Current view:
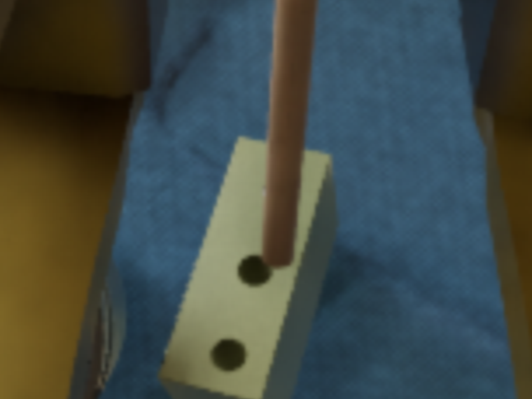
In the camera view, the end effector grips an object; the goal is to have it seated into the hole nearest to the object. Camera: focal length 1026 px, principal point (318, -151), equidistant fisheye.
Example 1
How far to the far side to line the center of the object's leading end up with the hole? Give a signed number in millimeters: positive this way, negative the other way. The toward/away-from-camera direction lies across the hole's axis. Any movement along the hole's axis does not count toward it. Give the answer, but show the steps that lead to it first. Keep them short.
Leading end at (277, 256), hole at (254, 270)
Gap along the axis ≈ 8.7 mm
Pushed straight in, it lands at (281, 272)
Its miss has a component of 8.4 px to the near side
Scale that way ≈ 4.2 px/mm
Offset = 8.4 / 4.2 = 2.0 mm
=> 2.0
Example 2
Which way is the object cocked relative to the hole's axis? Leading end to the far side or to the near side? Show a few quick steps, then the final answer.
Leading end at (277, 256)
50 mm back along its center line: (289, 91)
If it were straight, that would be at (249, 139)
The difference has a component of 40.7 px to the far side
At about 4.99 px/mm, that's 40.7 / 4.99 = 8.2 mm
Its rear end leans asin(8.2 / 50) = 9° that way, so its leading end points to the near side
=> Near side
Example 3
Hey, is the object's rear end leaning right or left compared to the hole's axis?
Right
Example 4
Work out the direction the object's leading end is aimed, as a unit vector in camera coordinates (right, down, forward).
[-0.07, 0.84, 0.53]
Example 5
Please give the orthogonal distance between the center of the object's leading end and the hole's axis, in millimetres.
5.7 mm
